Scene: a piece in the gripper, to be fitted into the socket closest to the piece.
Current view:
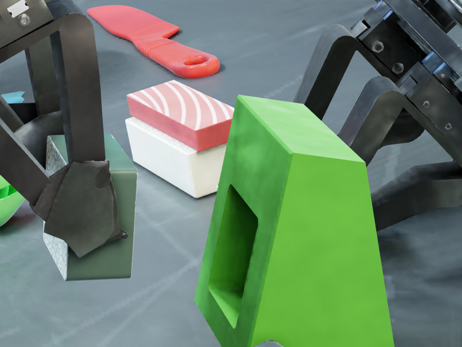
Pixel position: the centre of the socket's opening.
(232, 254)
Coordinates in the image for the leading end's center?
(121, 204)
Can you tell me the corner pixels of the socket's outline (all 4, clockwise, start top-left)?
(229, 182), (259, 219), (234, 331), (207, 287)
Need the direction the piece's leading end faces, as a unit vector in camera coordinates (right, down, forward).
[0.95, -0.03, 0.30]
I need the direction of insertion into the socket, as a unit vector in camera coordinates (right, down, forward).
[0.95, 0.12, 0.29]
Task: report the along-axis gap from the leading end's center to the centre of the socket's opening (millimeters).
38.6
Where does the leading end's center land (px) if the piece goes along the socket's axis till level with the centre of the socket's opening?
(236, 218)
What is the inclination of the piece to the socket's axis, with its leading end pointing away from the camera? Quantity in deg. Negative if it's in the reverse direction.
1
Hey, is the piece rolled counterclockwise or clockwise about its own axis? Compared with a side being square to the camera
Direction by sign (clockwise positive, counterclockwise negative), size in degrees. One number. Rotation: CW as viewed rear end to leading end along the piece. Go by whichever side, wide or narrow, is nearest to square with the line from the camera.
21
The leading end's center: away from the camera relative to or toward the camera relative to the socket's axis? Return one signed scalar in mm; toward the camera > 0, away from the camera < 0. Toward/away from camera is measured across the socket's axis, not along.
-0.5
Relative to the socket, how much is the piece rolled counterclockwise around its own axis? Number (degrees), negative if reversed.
-2
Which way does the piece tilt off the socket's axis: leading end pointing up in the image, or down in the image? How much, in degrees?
9 deg up
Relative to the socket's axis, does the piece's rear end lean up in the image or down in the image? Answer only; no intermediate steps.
down
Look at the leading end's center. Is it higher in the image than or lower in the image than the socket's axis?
higher
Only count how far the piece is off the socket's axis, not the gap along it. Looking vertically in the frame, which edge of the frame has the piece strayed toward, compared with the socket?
The top edge
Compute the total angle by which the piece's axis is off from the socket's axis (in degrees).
9
